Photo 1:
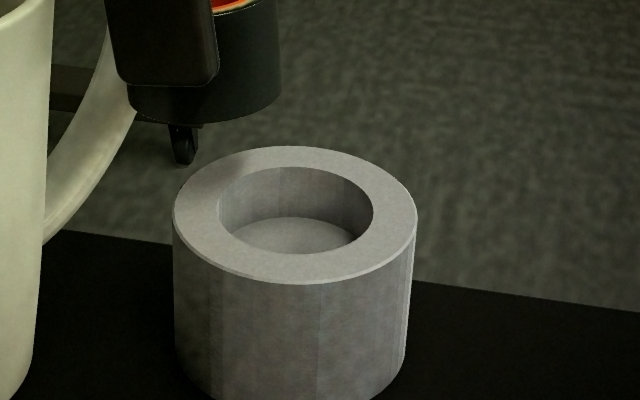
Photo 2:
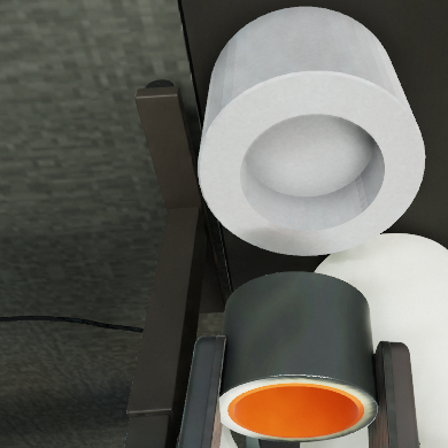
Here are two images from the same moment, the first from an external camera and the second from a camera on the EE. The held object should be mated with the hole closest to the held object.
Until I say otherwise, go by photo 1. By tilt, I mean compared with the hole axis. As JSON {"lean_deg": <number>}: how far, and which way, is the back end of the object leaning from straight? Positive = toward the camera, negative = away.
{"lean_deg": -5}
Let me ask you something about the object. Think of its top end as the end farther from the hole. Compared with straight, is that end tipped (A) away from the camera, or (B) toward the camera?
A
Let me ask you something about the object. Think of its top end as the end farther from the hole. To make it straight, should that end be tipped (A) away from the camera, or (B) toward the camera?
B
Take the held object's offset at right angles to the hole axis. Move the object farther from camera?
No
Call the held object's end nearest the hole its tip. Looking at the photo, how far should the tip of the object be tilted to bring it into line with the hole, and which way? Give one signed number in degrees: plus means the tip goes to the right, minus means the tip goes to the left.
-5°
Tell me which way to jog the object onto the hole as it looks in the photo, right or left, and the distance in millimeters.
Right, 21.3 millimeters
